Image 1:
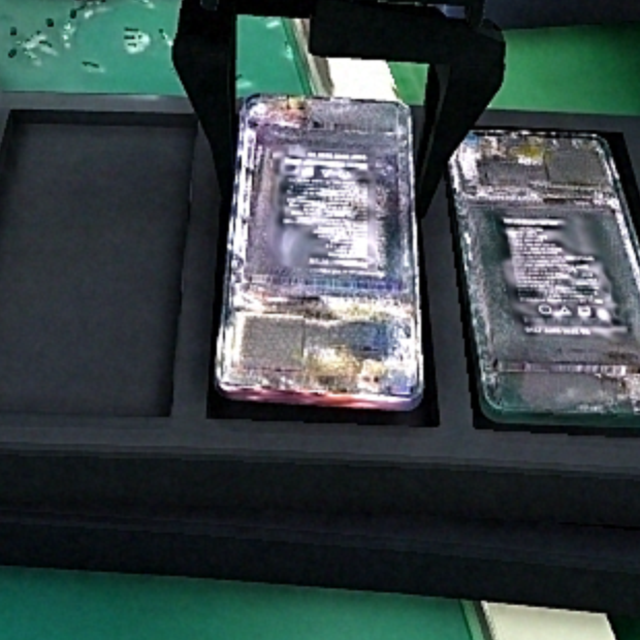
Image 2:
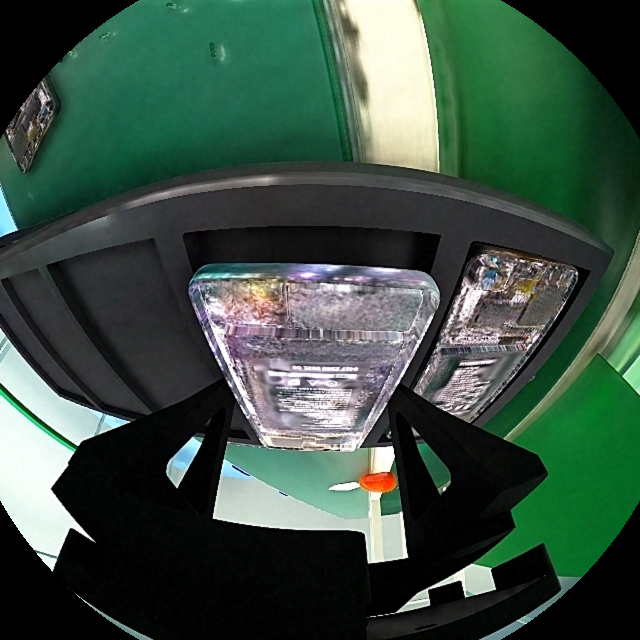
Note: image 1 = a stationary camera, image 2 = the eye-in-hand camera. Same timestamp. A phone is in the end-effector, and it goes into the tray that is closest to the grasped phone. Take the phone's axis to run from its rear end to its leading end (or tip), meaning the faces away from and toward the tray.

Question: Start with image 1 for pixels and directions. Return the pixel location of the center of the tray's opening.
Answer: (320,252)
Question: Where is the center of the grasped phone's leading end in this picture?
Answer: (322,240)
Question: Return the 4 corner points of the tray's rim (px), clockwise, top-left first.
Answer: (226,115), (411,124), (442,430), (202,418)
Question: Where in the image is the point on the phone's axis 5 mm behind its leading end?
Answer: (322,231)
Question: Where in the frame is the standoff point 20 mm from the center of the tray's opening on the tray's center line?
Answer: (323,215)
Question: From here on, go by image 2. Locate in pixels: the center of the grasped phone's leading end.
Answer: (311,399)
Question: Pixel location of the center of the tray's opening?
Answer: (311,388)
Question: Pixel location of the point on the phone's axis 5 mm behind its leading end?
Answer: (311,407)
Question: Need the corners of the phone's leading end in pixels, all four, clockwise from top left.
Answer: (190,262), (440,270), (357,442), (265,439)
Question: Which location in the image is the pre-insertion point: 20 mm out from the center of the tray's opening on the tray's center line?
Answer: (310,422)
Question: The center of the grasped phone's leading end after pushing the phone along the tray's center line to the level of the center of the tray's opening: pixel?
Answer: (311,388)
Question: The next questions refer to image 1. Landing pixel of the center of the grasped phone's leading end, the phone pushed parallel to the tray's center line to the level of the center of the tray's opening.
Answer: (320,252)
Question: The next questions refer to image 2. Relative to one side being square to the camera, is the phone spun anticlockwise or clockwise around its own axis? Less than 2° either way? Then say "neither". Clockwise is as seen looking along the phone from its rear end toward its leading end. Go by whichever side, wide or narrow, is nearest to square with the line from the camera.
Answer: neither
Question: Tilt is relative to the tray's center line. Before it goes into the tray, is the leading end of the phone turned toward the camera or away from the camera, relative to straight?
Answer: toward
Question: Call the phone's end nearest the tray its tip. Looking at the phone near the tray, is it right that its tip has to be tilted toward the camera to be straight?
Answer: No
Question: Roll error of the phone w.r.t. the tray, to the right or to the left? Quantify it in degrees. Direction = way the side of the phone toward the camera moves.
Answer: 1° right
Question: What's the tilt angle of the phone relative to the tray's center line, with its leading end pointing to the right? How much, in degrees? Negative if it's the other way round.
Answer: 0
